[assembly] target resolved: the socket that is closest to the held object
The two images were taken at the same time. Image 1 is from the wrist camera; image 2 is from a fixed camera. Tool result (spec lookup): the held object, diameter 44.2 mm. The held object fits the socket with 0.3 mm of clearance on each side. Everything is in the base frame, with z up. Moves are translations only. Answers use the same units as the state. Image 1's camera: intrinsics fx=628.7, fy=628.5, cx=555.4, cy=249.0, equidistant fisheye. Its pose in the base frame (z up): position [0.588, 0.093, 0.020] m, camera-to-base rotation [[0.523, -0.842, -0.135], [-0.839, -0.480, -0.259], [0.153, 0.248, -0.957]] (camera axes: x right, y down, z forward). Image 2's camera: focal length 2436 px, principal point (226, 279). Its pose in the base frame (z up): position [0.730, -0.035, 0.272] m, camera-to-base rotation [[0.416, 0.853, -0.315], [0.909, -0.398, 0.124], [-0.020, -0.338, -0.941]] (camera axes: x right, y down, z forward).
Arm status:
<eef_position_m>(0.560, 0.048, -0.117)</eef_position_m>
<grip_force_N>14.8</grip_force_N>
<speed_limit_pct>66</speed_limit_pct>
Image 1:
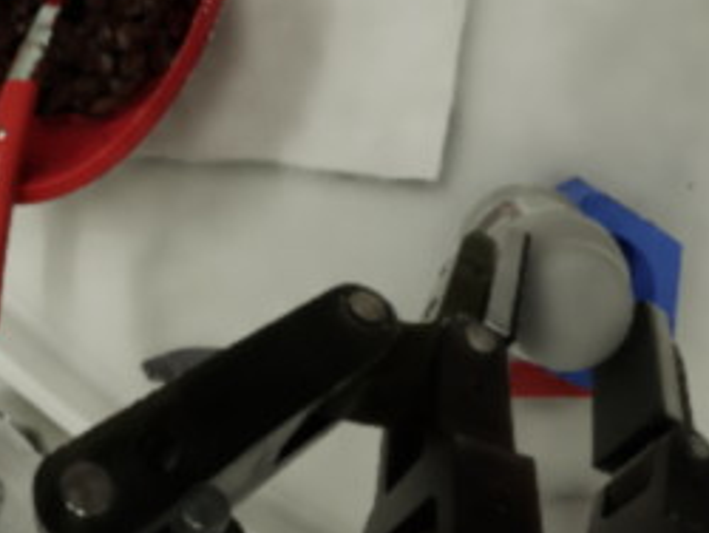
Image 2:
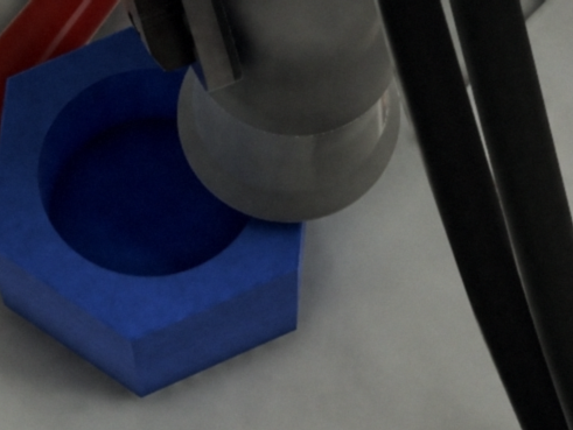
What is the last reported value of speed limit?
66%
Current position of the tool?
(0.560, 0.048, -0.117)
